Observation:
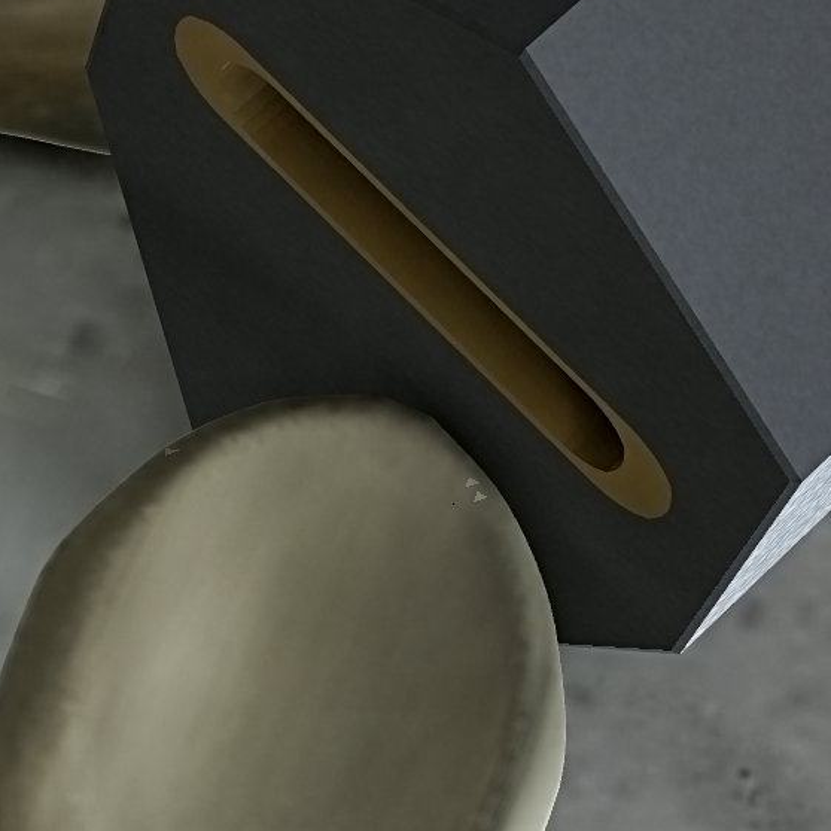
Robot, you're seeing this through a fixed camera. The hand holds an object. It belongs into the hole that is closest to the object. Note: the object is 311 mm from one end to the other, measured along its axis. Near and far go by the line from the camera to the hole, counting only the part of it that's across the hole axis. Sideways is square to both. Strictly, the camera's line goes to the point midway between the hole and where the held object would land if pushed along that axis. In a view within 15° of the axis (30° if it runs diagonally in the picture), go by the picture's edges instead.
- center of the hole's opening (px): (419, 266)
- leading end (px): (399, 411)
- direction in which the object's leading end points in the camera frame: [0.31, -0.78, 0.54]
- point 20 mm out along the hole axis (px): (276, 394)
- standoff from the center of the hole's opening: 3.1 mm
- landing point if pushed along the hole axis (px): (420, 392)

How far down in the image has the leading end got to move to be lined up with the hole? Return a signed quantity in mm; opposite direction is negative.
-9.4

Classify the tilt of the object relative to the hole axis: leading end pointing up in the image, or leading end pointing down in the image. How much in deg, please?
up, 23°

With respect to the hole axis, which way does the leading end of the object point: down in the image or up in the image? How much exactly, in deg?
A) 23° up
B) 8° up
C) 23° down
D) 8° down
A

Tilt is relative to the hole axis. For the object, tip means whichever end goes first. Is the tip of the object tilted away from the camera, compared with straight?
Yes

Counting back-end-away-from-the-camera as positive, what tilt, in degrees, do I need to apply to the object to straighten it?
13 degrees

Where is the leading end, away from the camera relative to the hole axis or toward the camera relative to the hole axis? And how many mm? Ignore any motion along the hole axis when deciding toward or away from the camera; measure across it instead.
away, 21.0 mm

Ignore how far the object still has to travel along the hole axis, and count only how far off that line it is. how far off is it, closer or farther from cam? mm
farther, 21.0 mm
